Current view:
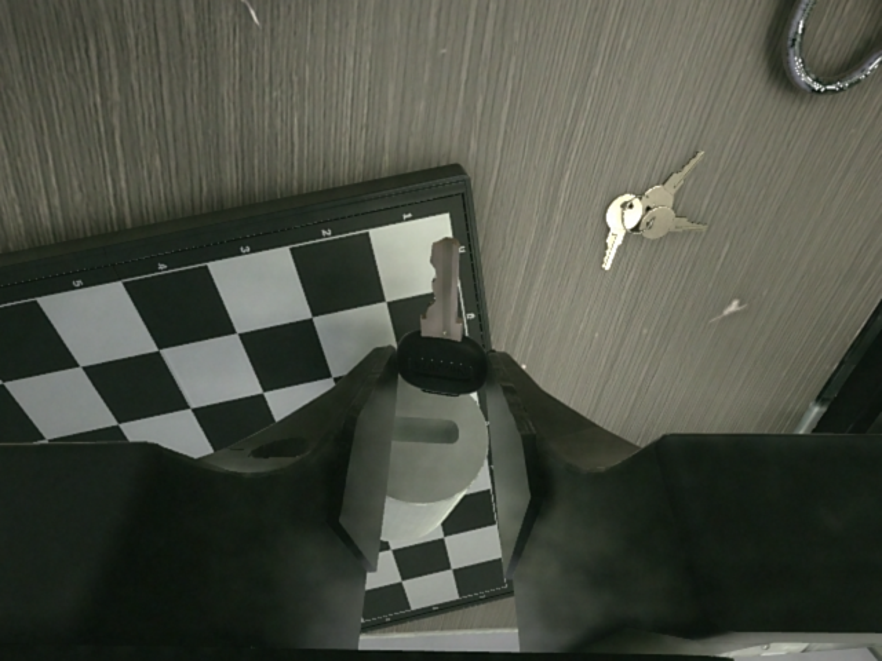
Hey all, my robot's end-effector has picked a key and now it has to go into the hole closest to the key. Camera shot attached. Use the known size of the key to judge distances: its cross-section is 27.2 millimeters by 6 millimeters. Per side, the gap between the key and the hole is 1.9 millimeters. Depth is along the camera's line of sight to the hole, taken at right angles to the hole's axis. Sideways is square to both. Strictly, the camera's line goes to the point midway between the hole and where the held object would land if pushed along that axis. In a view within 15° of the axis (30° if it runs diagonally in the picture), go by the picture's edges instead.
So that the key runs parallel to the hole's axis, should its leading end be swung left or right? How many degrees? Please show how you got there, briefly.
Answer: Leading end at [441, 388]
50 mm back along its center line: [442, 282]
If it were straight, that would be at [489, 284]
The difference has a component of 43.7 px left
At about 4.25 px/mm, that's 43.7 / 4.25 = 10.3 mm
Its tail end leans asin(10.3 / 50) = 12° that way, so its leading end points right
Answer: 12° left
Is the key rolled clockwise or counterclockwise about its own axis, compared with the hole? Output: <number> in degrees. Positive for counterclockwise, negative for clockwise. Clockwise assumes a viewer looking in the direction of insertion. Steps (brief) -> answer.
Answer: Across its leading end, its midline runs from [415, 384] to [467, 392]
Matched to the hole, that would run from [414, 389] to [468, 387]
So it's rolled about 12° clockwise
Answer: -12
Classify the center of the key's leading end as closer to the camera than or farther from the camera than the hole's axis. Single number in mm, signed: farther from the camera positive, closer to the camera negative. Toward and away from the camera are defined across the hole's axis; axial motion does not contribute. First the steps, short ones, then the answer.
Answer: Leading end at [441, 388], hole at [417, 429]
Gap along the axis ≈ 30.4 mm
Pushed straight in, it lands at [422, 429]
Its miss has a component of 2.3 px farther from the camera
Scale that way ≈ 2.5 px/mm
Offset = 2.3 / 2.5 = 0.9 mm
Answer: 0.9
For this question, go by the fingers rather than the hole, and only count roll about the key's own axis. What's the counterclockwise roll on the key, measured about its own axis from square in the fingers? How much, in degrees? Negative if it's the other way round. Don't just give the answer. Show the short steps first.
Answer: Across its leading end, its midline runs from [415, 384] to [467, 392]
Square in the fingers, that would run from [414, 388] to [468, 388]
So it's rolled about 9° clockwise
Answer: -9
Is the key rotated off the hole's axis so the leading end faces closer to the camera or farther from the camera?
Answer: Farther
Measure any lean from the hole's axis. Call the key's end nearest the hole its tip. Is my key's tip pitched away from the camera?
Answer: Yes.
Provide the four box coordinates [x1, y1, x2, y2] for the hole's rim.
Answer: [374, 415, 459, 444]
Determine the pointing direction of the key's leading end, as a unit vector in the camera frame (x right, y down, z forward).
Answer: [0.00, 0.59, 0.81]
